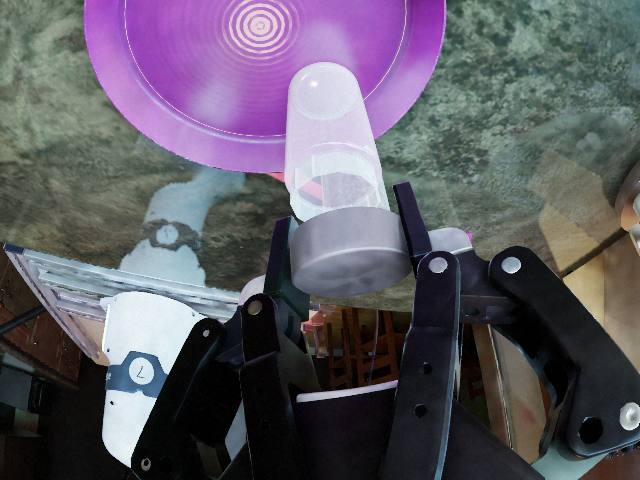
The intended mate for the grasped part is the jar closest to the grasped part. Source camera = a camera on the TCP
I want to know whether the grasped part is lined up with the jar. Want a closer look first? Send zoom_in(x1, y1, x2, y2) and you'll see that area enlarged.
zoom_in(250, 120, 420, 290)
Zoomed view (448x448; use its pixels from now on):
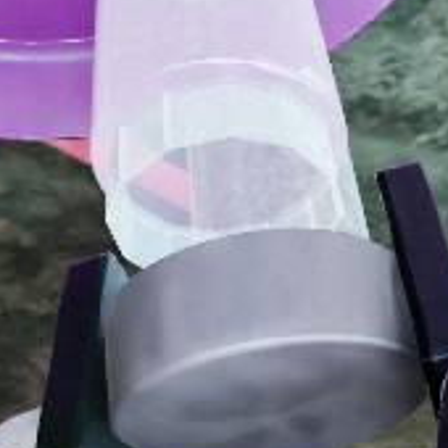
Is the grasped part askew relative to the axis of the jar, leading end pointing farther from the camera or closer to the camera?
Closer
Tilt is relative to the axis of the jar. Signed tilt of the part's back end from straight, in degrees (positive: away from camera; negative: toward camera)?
+6°
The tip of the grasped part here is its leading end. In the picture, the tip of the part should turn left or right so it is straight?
right
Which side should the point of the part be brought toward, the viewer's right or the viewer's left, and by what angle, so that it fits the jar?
The viewer's right, 2°
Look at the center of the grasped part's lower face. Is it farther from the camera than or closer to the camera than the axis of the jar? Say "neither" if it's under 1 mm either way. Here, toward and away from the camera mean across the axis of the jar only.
Closer
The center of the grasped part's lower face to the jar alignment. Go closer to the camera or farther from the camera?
Farther
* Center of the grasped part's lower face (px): (259, 314)
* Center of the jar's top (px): (226, 217)
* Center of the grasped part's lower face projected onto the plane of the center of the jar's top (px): (246, 205)
